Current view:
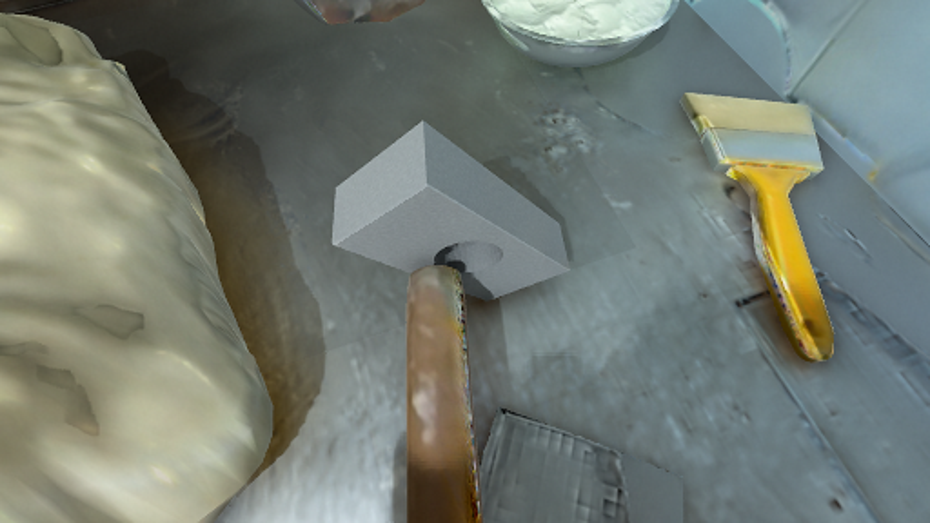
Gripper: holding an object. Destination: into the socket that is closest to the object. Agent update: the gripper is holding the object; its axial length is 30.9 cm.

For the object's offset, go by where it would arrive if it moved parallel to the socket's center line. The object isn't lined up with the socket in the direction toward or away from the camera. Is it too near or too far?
Too far
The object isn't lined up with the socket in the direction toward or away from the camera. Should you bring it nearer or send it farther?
Nearer
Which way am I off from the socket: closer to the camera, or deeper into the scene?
Deeper into the scene.
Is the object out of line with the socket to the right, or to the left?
left
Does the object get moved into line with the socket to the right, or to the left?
right
